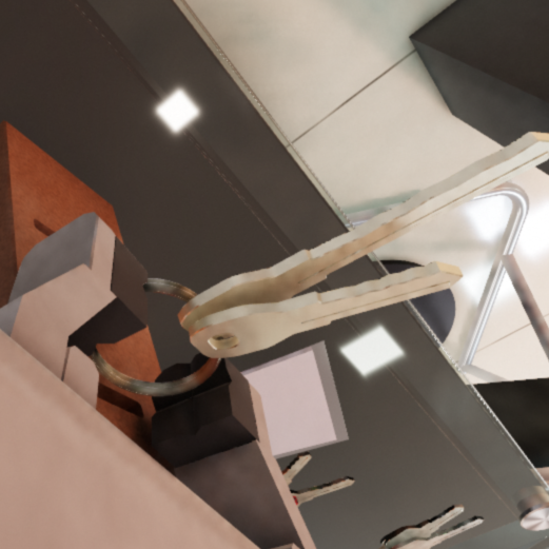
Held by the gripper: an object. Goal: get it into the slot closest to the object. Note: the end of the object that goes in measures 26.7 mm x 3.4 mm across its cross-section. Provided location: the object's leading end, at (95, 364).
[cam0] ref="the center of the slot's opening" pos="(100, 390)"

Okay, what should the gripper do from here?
Swing the object's tail end 9° up in the image, pivoting on its leading end. Twist it 22° counterclockwise, as seen from its tail end. Move the object 5 mm down in the image. Then slide it straight in.
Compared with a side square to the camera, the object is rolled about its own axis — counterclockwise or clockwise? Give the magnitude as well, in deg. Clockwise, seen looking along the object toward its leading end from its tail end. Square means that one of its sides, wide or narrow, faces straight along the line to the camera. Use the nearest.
32° counterclockwise
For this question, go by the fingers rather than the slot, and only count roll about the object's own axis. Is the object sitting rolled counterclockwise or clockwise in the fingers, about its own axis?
Clockwise
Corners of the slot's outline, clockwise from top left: (49, 358), (140, 403), (144, 419), (52, 376)
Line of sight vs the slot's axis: 60°
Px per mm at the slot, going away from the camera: 2.5
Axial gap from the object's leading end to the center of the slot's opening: 2 mm
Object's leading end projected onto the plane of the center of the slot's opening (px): (87, 370)
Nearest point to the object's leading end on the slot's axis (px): (108, 385)
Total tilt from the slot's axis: 9°
